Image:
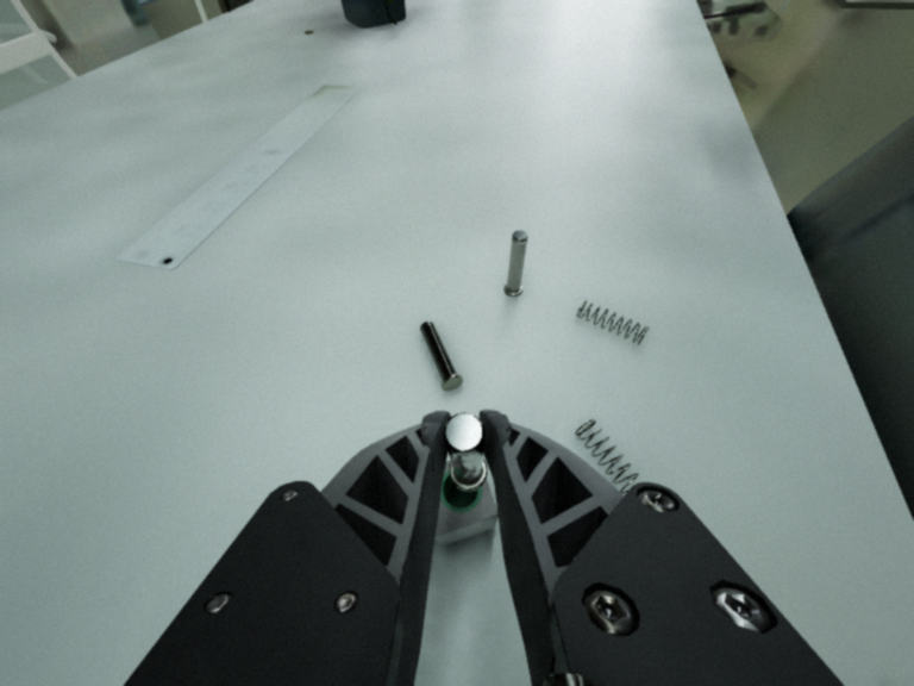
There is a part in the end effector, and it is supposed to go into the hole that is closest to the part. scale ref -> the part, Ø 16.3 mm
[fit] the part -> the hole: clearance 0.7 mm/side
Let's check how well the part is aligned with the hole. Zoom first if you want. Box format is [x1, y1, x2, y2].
[390, 370, 540, 520]
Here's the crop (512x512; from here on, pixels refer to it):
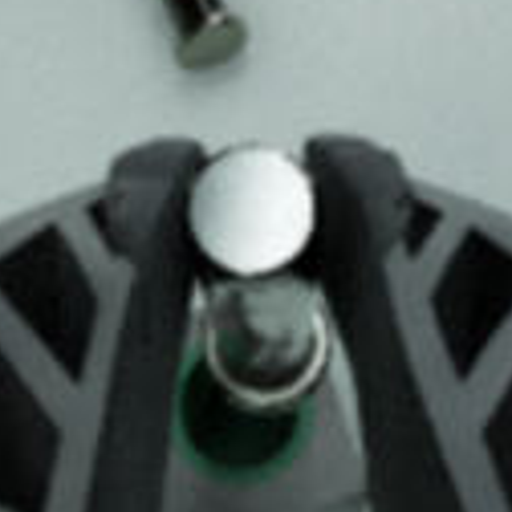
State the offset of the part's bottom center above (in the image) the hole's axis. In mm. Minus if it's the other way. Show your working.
Bottom at [266, 343], hole at [239, 404]
Gap along the axis ≈ 31.7 mm
Pushed straight in, it lands at [269, 404]
Its miss has a component of 1.0 px down in the image
Scale that way ≈ 7.21 px/mm
Offset = 1.0 / 7.21 = 0.1 mm
Answer: -0.1
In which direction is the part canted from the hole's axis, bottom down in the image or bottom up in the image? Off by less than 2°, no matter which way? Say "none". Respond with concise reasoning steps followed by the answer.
Bottom at [266, 343]
50 mm back along its center line: [254, 235]
If it were straight, that would be at [258, 186]
The difference has a component of 48.2 px down in the image
At about 10.69 px/mm, that's 48.2 / 10.69 = 4.5 mm
Its top leans asin(4.5 / 50) = 5° that way, so its bottom points up in the image
Answer: Up
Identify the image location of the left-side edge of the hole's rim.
[179, 404]
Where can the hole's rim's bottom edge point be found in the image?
[239, 469]
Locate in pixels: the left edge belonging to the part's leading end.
[200, 344]
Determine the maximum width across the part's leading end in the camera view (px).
137 px
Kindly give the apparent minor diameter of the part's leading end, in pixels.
130 px
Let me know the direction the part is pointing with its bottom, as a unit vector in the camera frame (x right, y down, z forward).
[0.05, 0.50, 0.86]
